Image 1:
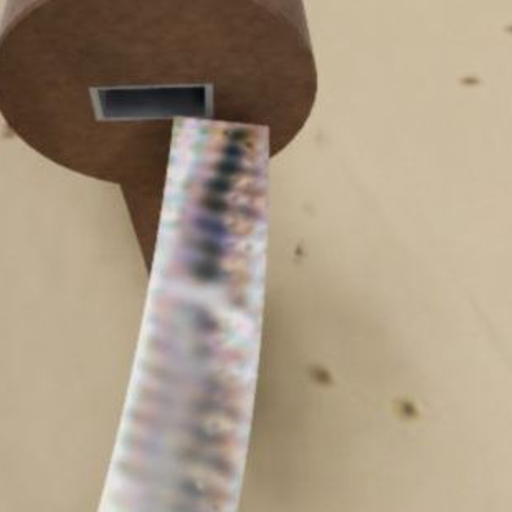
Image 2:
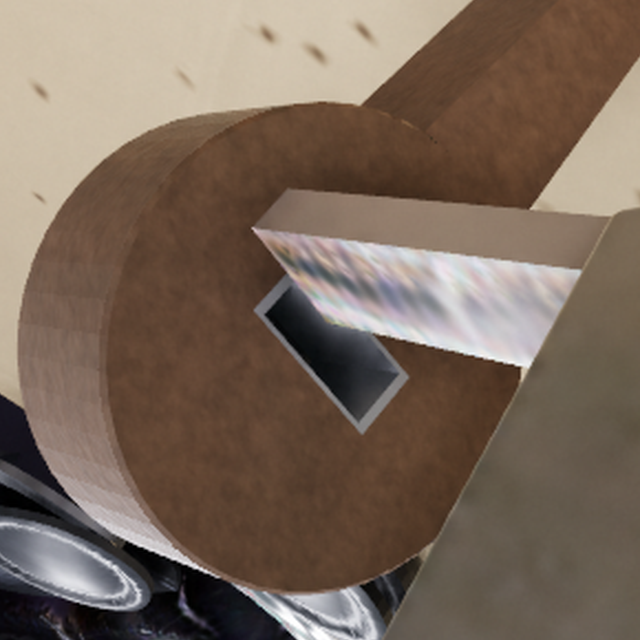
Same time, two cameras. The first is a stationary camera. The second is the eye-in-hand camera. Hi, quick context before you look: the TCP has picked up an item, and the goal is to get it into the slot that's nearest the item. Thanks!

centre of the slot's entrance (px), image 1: (152, 102)
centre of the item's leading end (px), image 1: (221, 127)
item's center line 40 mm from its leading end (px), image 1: (177, 455)
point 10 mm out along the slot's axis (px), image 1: (149, 169)
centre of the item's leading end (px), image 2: (302, 255)
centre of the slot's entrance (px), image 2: (333, 344)
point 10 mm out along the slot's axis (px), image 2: (395, 352)
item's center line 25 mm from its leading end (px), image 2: (484, 286)
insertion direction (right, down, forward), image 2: [-0.60, 0.07, 0.80]
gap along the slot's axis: 3 mm
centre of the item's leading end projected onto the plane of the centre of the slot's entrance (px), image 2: (288, 255)
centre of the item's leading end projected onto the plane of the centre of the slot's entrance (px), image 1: (221, 111)

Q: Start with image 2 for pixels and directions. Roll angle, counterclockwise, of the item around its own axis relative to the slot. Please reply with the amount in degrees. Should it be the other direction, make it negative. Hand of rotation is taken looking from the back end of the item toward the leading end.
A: 2

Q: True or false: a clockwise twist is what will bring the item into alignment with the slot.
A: True

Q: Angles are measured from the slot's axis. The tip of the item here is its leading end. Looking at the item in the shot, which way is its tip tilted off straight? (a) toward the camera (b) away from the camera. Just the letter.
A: a

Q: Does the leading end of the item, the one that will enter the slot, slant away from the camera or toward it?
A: toward

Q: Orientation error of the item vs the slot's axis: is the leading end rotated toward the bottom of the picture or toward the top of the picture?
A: up

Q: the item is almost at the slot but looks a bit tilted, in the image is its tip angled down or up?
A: its tip is angled up.

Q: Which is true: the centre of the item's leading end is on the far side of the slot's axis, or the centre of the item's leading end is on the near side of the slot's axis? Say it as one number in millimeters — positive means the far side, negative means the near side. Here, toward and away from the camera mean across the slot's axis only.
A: -5

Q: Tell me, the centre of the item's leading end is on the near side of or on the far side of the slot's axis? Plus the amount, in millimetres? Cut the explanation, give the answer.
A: near side, 5 mm
